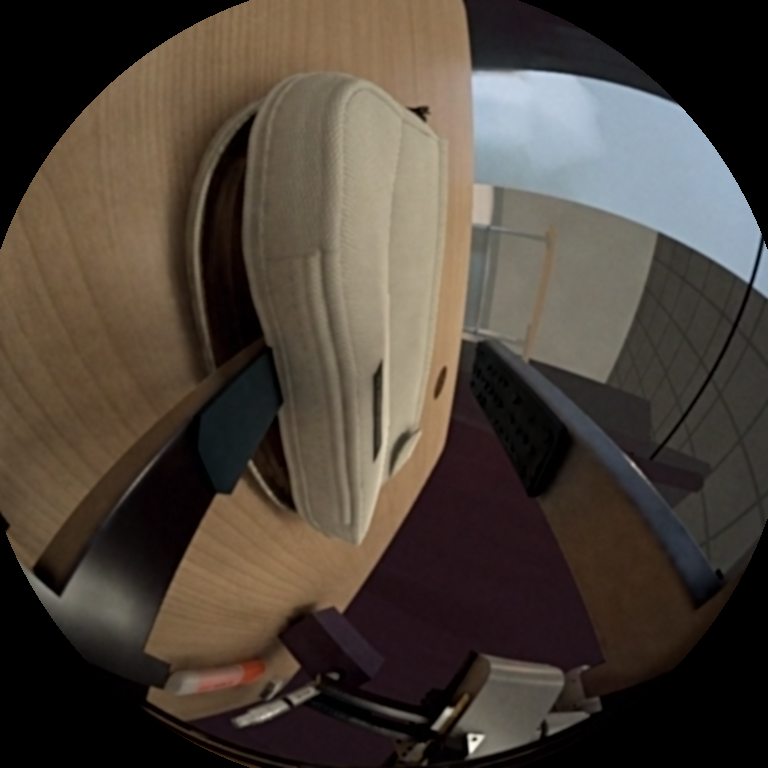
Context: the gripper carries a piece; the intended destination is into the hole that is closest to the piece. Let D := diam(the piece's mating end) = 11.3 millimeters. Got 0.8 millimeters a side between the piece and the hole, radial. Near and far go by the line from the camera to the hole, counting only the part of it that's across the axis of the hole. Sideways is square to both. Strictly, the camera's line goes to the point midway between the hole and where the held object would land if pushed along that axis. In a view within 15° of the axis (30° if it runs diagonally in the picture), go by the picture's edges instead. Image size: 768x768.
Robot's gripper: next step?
Swing the piece's tail end 5 deg to the right and 4 deg further from the camera, pivoting on its leading end. Then guide it straight in.
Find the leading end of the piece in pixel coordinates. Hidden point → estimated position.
(337, 674)
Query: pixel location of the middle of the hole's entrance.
(338, 674)
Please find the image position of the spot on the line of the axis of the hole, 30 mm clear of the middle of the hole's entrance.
(327, 684)
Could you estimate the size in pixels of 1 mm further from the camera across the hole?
0.9
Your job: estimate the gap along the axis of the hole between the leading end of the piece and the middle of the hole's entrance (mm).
2
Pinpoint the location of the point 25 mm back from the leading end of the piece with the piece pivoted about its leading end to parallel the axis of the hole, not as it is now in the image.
(328, 683)
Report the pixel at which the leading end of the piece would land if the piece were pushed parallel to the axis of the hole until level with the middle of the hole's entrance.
(338, 673)
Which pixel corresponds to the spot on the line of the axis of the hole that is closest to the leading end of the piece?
(338, 674)
